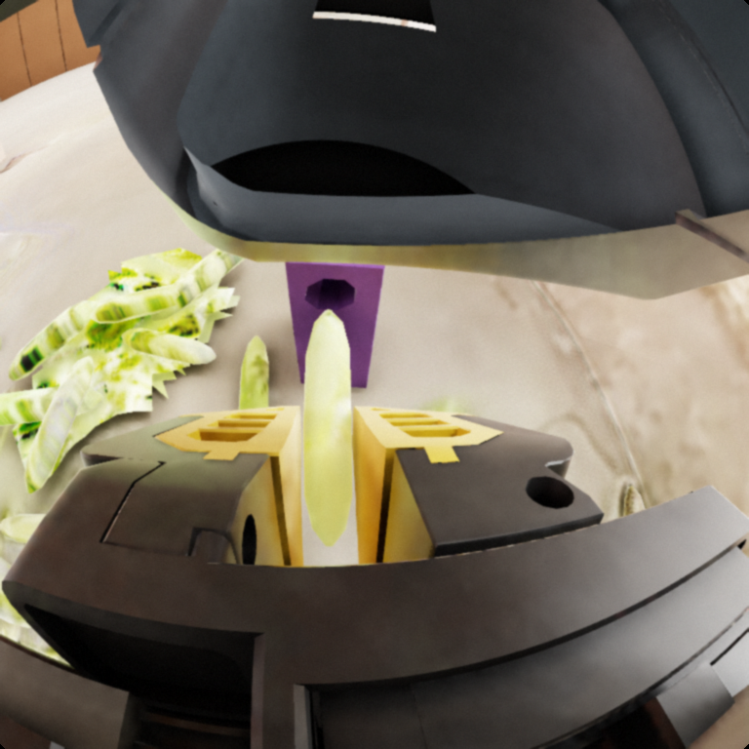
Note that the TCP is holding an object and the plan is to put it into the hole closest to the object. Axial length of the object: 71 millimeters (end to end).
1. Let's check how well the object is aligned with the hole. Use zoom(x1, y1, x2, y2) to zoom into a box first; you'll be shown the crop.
zoom(250, 180, 510, 440)
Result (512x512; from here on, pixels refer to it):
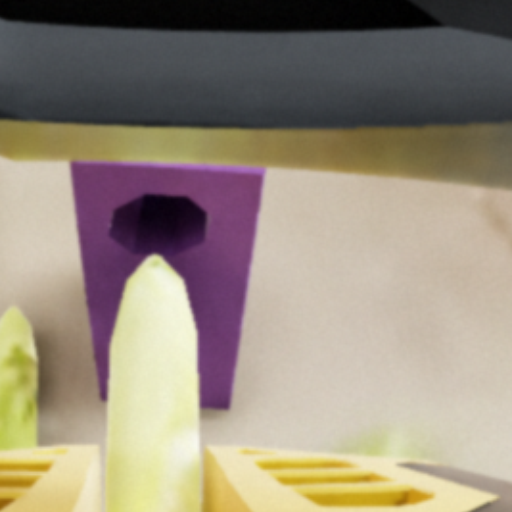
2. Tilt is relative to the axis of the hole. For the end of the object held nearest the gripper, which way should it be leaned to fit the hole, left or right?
left
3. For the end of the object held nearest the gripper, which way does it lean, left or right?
right
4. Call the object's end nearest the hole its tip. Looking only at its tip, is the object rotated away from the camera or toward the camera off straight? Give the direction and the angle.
Toward the camera, 14°
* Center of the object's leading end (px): (154, 257)
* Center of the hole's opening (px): (159, 226)
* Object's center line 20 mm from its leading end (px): (152, 374)
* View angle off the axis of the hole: 46°
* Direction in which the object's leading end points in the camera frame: [-0.03, -0.95, 0.30]
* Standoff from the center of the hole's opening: 0.71 cm
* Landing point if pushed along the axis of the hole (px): (158, 226)
